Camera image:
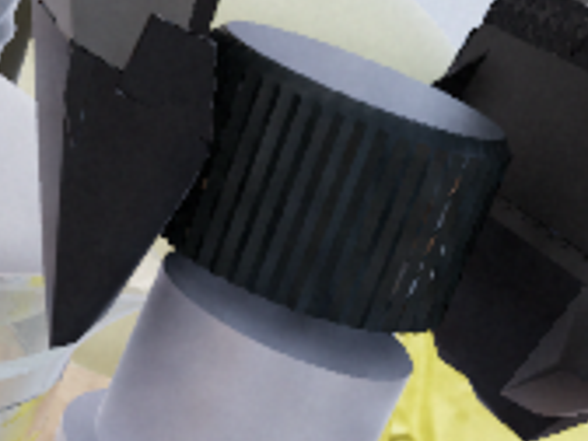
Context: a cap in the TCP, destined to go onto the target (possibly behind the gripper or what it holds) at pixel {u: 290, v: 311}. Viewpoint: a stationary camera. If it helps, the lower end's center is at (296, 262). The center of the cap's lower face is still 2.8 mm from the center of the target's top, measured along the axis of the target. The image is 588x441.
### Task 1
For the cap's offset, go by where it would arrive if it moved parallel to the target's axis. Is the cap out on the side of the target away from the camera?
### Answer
Yes

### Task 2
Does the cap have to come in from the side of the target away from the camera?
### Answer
Yes

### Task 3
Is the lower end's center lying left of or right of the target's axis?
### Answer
Left

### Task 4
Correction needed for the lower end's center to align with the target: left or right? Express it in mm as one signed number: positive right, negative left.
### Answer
1

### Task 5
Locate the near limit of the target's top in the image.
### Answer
(273, 350)

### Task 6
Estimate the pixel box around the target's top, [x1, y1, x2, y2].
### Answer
[164, 247, 411, 380]

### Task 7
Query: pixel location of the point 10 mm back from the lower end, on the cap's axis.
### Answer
(332, 170)

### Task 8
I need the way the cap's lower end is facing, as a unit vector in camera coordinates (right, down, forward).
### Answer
[-0.37, 0.88, 0.30]

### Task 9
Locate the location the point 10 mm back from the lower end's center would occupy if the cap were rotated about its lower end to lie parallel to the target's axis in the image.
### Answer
(337, 171)
